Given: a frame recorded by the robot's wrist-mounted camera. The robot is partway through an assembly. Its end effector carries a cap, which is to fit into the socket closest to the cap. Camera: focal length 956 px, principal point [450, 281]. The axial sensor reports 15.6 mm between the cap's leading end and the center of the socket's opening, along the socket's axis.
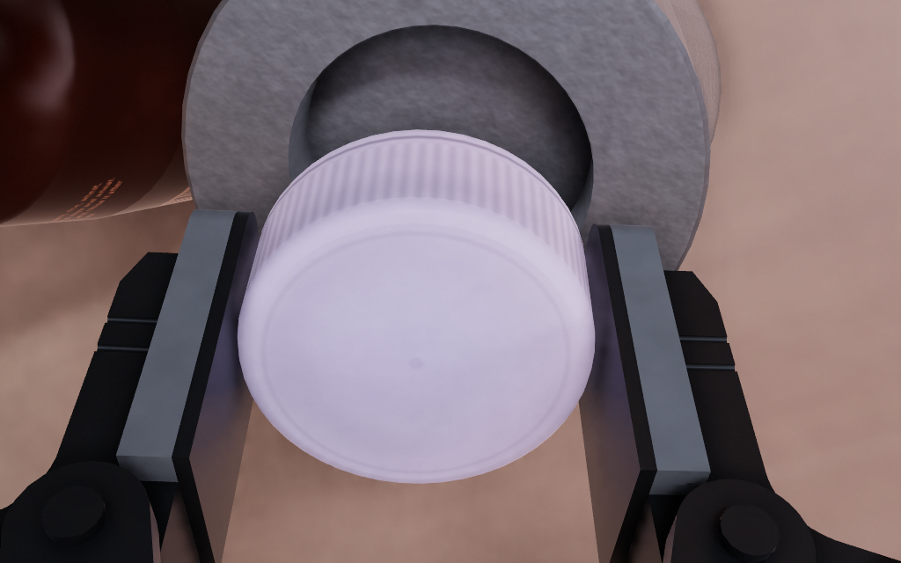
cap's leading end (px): [421, 272]
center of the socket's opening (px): [438, 177]
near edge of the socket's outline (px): [479, 31]
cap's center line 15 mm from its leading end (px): [419, 344]
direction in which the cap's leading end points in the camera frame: [-0.01, -0.56, 0.83]
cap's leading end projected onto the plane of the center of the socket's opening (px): [436, 217]
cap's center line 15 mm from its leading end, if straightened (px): [404, 338]
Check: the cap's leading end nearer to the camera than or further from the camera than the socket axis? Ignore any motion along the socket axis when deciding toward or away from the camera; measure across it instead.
further
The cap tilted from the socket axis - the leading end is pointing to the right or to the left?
left
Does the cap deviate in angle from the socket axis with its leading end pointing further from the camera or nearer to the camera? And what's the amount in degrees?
nearer, 1°
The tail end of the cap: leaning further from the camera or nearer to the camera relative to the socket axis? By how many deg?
further, 1°
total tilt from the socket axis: 8°
